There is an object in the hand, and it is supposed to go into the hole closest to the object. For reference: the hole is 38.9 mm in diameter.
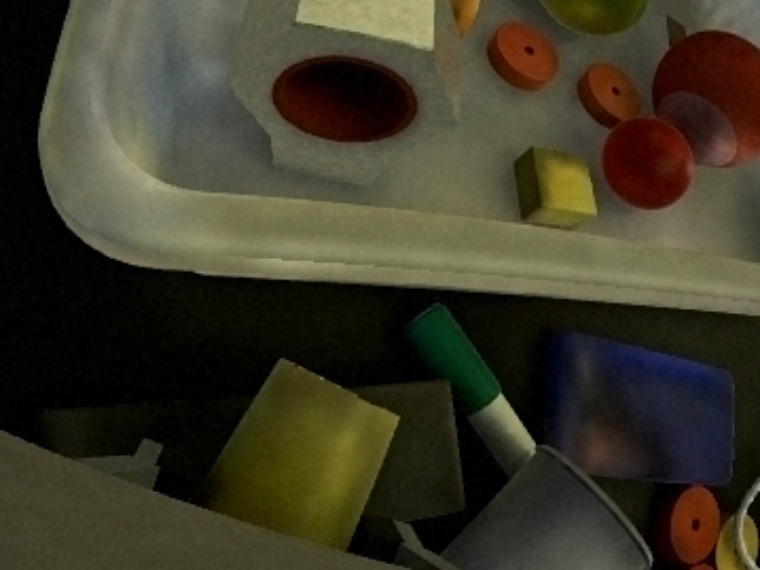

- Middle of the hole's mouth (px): (344, 103)
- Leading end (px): (340, 387)
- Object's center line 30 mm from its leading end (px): (285, 496)
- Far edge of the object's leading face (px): (342, 387)
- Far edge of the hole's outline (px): (341, 137)
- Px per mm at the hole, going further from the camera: 1.9
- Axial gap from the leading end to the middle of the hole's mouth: 8.65 cm
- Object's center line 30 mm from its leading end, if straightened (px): (326, 512)
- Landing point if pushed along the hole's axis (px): (371, 93)
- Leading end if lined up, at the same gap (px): (308, 388)

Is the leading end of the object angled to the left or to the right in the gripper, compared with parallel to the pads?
Right

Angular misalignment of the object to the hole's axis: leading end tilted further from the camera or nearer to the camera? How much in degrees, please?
Nearer, 11°

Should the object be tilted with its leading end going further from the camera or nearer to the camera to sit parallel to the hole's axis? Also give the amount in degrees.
Further, 11°

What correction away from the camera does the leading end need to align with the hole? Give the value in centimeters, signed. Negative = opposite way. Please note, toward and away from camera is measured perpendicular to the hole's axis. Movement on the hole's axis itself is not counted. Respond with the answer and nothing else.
0.67

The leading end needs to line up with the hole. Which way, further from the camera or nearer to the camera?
Further

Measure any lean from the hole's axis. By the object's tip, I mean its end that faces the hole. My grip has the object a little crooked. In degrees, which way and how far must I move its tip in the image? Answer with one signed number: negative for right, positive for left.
20°

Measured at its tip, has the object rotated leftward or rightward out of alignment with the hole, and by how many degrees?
Rightward, 20°

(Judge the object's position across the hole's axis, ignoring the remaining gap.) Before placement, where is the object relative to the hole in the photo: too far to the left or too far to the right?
It's too far to the right.
